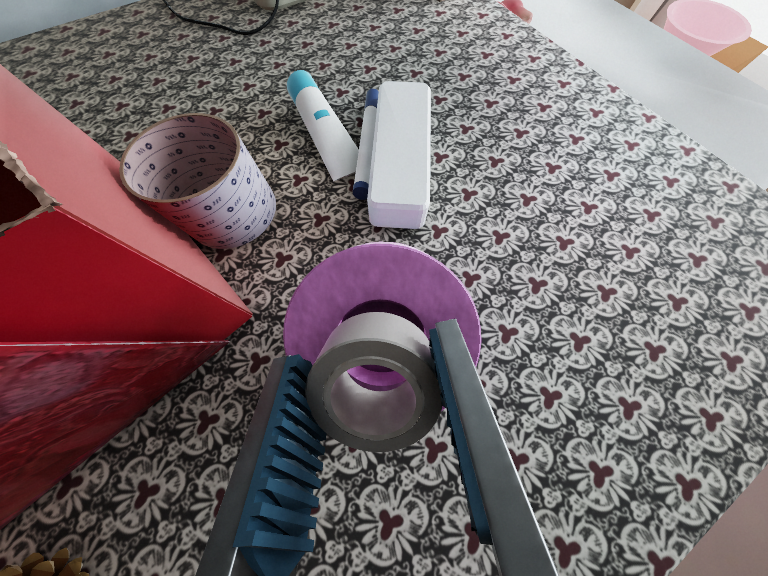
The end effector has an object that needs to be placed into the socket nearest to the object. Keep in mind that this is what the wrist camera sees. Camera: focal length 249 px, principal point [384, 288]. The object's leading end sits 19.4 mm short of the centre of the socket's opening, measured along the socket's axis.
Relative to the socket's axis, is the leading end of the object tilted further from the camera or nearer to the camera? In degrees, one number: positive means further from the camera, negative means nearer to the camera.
-5

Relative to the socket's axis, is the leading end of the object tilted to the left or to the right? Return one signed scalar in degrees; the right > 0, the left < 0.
1

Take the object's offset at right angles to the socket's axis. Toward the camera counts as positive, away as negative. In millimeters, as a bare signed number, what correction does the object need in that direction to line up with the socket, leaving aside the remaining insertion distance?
-1.9

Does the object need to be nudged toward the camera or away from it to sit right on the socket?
Away from it

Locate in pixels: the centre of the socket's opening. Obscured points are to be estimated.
[380, 344]

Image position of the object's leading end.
[378, 362]

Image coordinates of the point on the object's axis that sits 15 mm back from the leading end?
[374, 392]

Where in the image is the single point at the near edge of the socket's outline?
[385, 299]

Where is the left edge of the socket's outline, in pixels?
[334, 338]

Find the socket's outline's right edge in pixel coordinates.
[426, 349]

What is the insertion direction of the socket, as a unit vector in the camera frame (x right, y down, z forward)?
[0.04, -0.21, 0.98]

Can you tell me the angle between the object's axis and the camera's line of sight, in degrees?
34°

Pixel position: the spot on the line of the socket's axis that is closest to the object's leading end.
[378, 367]

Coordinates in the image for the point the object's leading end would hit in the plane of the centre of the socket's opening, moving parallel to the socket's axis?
[381, 340]

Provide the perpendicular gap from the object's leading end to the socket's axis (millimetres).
1.9 mm
